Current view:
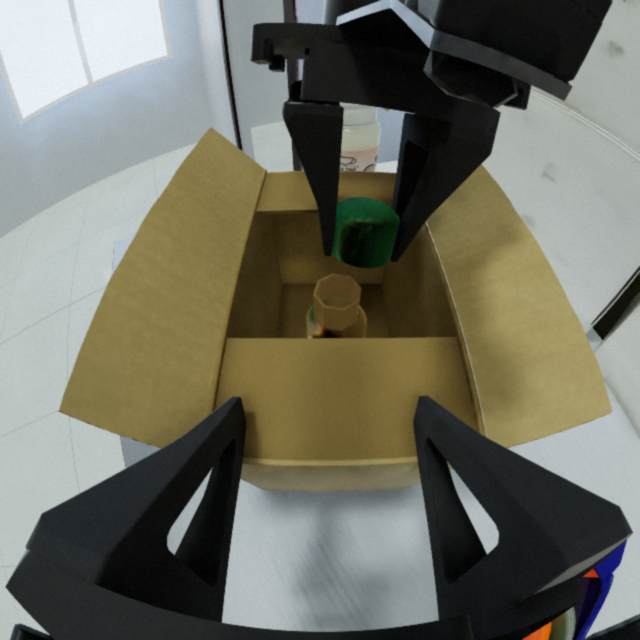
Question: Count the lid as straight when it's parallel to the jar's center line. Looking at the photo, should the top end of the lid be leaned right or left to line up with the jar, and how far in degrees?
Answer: Left, 4°

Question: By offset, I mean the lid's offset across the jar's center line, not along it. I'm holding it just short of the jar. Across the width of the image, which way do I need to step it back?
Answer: To the left.

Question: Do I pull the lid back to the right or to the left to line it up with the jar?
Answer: left

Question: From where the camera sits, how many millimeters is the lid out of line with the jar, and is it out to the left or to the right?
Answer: 10.4 mm, to the right

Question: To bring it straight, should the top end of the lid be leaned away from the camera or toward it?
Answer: Lean it 7 degrees toward the camera.

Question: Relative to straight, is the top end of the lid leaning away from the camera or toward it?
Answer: It leans 7 degrees away from the camera.

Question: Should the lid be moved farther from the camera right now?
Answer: No

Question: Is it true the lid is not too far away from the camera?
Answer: No
